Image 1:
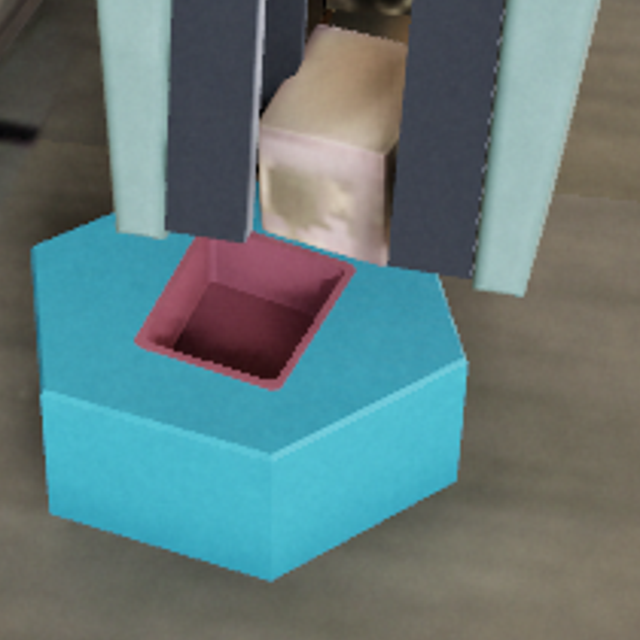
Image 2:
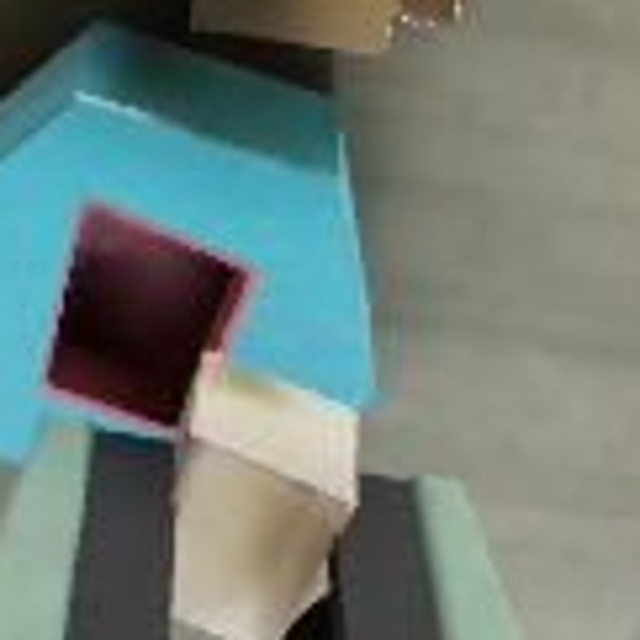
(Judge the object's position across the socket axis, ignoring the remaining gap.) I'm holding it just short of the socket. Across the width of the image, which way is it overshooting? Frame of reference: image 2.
To the right.

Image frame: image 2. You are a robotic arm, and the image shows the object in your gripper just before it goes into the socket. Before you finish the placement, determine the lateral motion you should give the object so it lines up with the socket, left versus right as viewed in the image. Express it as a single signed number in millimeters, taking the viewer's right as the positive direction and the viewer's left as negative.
-11.1 mm

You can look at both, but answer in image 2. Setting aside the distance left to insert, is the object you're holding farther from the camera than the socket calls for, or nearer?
Farther

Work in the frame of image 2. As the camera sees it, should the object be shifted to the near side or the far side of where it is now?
the near side
